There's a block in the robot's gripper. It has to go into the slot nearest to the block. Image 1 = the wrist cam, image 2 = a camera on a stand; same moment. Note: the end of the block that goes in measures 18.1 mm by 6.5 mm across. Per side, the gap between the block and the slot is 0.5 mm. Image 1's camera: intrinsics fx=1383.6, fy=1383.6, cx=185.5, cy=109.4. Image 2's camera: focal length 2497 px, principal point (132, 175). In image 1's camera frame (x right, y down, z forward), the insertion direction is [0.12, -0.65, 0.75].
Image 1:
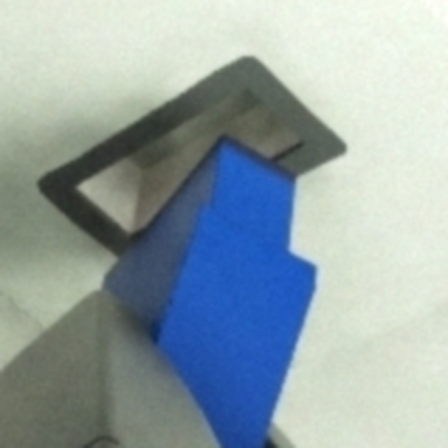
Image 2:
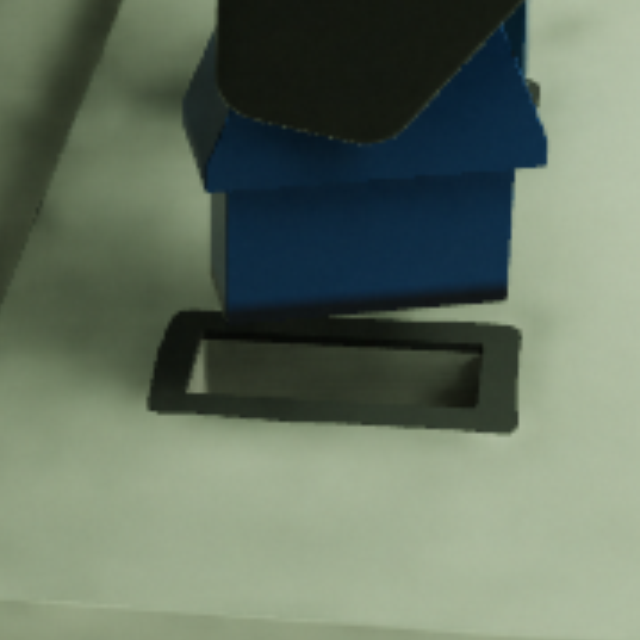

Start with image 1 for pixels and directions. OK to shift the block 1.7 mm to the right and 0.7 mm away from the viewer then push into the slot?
No. That move goes the wrong way. Swing the block's back end 3.7° away from the viewer, pivoting on its leading end. Twist it 18.3° clockwise, as seen from its back end. Move the block 1.7 mm to the left and 0.7 mm away from the viewer. Then push it straight in.
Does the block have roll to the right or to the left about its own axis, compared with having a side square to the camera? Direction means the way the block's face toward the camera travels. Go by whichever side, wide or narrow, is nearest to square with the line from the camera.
Right
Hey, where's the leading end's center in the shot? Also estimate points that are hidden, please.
(196, 227)
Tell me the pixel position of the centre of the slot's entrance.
(184, 168)
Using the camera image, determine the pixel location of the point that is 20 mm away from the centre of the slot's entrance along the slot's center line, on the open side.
(151, 362)
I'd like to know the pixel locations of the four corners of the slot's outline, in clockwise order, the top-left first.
(68, 189), (247, 85), (307, 145), (129, 241)
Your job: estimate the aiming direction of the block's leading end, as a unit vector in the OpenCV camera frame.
[0.13, -0.60, 0.79]
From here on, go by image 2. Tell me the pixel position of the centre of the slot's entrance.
(335, 368)
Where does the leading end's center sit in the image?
(357, 287)
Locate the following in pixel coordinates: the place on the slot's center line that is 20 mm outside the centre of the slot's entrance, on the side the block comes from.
(328, 104)
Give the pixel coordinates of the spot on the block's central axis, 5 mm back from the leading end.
(359, 219)
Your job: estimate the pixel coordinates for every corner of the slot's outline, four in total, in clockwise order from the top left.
(200, 329), (485, 344), (478, 410), (182, 393)
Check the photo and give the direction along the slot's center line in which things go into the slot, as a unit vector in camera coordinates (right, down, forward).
[0.06, 0.86, 0.51]
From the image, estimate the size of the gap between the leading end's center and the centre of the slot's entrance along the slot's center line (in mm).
7.0
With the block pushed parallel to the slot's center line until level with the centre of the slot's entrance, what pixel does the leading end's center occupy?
(358, 376)
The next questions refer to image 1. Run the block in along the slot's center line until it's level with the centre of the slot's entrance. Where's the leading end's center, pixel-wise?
(206, 165)
